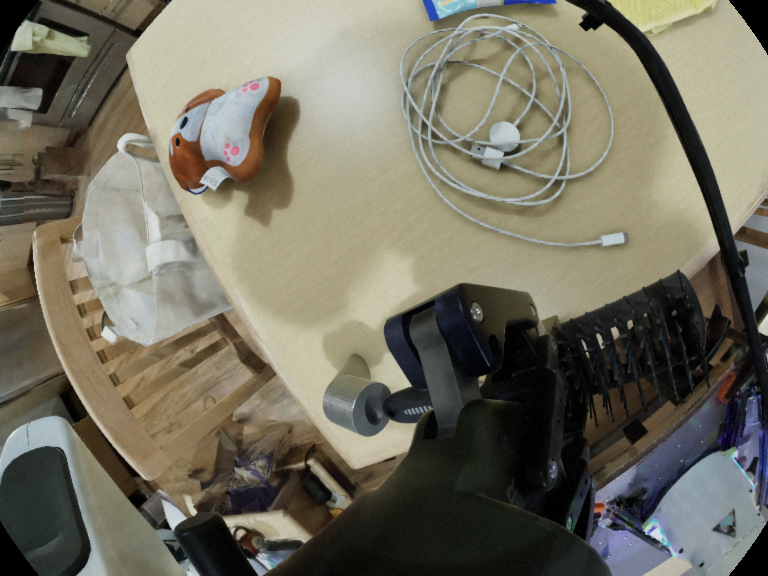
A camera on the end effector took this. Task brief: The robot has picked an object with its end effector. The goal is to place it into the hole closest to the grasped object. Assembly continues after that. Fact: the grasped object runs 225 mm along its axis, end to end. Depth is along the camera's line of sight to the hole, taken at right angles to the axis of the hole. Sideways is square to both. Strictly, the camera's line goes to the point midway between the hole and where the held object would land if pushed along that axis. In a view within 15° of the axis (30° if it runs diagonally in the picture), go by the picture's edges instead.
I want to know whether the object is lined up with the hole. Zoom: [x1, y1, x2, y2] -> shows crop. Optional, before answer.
[340, 360, 440, 460]
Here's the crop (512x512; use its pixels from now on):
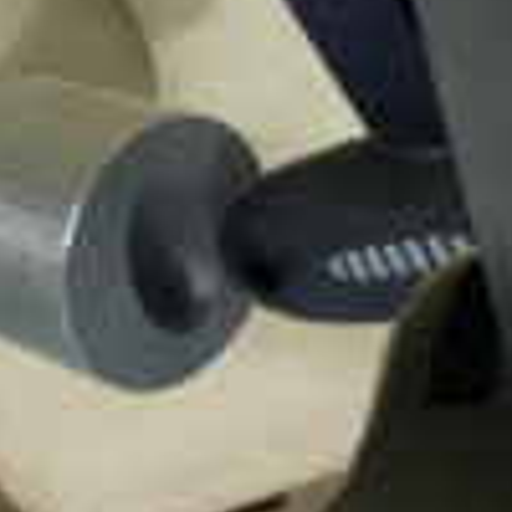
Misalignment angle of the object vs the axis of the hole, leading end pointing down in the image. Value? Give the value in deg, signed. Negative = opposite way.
19
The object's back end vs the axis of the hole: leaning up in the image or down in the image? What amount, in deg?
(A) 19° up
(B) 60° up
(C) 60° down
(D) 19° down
A
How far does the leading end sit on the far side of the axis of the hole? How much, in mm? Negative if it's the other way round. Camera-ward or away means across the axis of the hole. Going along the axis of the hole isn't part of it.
9.3
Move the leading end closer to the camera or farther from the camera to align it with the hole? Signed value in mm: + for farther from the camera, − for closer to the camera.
-9.3
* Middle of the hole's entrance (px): (174, 256)
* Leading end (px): (225, 262)
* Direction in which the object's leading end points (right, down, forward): [-0.69, 0.39, 0.60]
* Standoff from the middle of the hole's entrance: 2.1 mm
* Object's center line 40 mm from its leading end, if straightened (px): (431, 322)
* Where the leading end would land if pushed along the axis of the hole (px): (215, 259)
